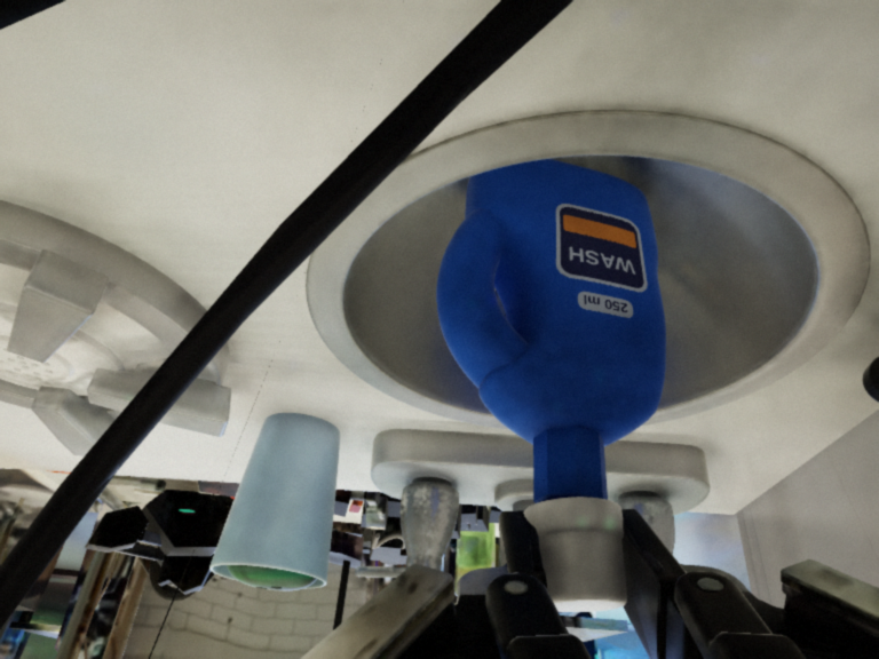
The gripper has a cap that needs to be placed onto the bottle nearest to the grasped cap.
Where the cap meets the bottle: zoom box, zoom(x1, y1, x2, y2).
zoom(510, 470, 690, 650)
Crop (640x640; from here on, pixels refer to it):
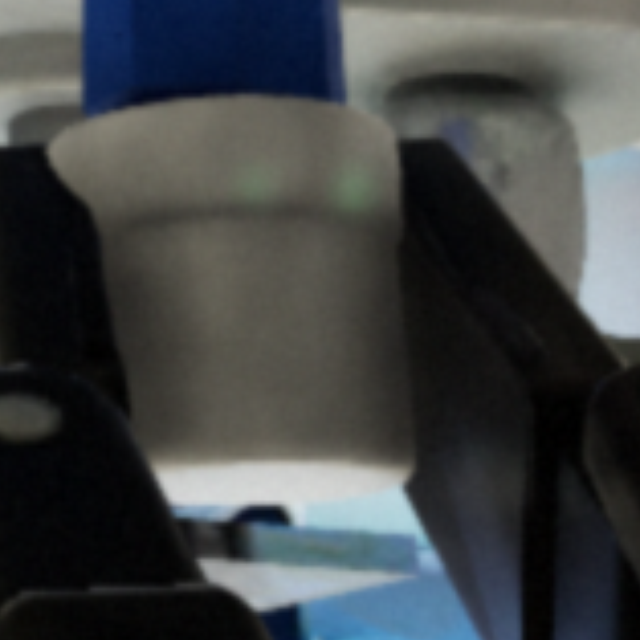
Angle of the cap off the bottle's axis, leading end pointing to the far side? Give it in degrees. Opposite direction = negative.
-1
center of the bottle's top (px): (214, 122)
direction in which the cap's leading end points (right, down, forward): [0.00, -0.84, 0.54]
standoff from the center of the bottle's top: 3.6 mm
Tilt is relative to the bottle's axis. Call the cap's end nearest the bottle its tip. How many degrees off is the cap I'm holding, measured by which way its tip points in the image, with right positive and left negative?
-4°
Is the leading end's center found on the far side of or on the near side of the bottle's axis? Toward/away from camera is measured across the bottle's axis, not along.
near side
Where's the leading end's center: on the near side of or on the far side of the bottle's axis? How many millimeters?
5.9 mm to the near side
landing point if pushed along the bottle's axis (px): (215, 97)
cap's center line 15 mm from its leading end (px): (242, 361)
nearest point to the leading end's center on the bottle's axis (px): (216, 169)
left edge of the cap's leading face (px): (45, 155)
